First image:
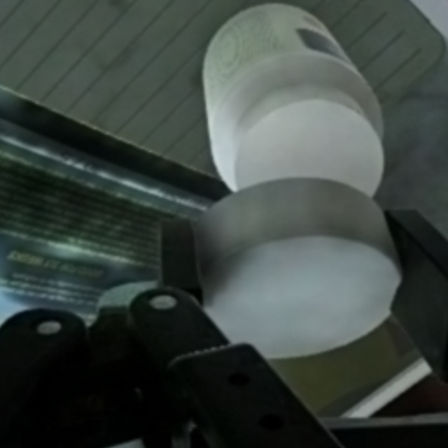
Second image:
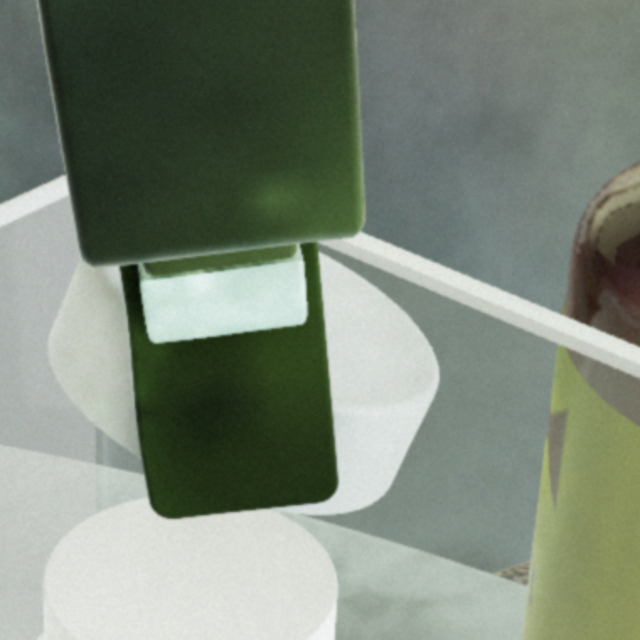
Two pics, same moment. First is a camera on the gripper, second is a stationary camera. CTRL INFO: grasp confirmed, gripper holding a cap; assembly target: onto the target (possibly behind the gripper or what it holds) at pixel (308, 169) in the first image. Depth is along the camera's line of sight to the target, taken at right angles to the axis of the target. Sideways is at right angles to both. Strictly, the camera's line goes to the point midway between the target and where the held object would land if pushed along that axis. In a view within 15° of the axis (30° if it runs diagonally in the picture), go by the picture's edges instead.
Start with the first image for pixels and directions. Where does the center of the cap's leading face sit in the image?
(283, 246)
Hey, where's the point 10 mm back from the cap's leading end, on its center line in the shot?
(291, 282)
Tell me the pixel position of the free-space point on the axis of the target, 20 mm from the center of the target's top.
(322, 203)
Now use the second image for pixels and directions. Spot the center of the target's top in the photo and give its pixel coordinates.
(190, 577)
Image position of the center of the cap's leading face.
(222, 404)
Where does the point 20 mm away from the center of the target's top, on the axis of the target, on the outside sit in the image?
(193, 458)
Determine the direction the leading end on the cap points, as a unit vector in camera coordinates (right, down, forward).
[-0.38, 0.84, 0.38]
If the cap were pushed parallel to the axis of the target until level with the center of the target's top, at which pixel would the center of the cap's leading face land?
(215, 629)
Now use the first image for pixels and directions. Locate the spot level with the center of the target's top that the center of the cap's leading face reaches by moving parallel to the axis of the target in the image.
(266, 179)
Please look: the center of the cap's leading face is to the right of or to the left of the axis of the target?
Left
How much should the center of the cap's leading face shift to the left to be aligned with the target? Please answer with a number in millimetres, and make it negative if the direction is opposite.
-11.9
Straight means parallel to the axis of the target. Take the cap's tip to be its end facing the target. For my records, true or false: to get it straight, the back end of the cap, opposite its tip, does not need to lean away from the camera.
True
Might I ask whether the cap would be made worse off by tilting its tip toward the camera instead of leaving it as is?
Yes
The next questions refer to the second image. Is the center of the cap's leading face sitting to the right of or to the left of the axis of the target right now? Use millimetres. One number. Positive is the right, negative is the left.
3.6
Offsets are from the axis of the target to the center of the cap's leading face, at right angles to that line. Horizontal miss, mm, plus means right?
3.6 mm
